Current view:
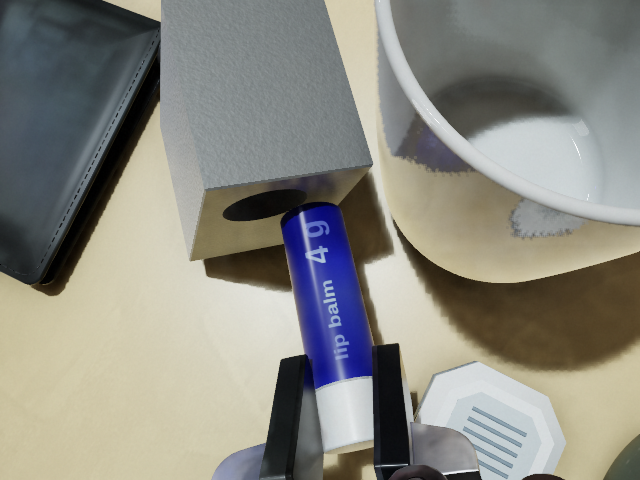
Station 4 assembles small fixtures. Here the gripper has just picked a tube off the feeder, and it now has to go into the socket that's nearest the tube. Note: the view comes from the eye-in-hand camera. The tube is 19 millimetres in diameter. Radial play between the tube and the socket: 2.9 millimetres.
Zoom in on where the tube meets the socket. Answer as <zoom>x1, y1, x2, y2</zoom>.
<zoom>130, 140, 470, 480</zoom>
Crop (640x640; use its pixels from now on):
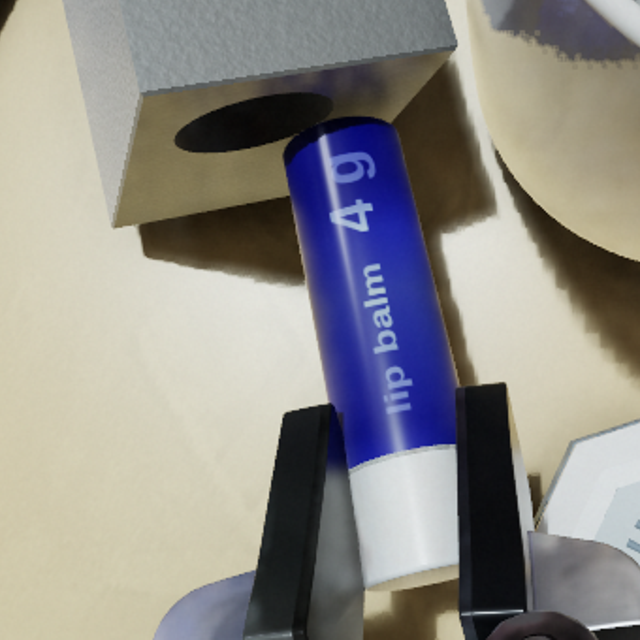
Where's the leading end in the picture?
(340, 145)
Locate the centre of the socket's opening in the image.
(254, 124)
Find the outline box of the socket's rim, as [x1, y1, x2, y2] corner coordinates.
[174, 92, 333, 153]
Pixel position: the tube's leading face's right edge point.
(398, 133)
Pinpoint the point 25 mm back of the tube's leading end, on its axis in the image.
(371, 287)
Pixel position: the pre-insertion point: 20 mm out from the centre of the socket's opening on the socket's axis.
(286, 249)
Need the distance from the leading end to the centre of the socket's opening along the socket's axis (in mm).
3.9
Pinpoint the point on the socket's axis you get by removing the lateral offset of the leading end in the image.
(260, 148)
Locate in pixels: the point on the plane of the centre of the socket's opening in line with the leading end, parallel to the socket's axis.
(334, 122)
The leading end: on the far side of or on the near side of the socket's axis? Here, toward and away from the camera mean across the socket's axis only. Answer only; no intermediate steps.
far side
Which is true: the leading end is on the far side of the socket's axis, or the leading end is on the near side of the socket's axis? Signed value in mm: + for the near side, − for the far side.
-10.0
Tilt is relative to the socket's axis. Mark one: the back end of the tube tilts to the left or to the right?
left
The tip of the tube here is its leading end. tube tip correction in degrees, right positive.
-3
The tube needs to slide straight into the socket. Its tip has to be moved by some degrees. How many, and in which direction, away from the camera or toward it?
14 degrees, toward the camera.
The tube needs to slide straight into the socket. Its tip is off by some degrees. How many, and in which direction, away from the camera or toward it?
14 degrees, away from the camera.
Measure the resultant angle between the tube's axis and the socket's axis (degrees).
15
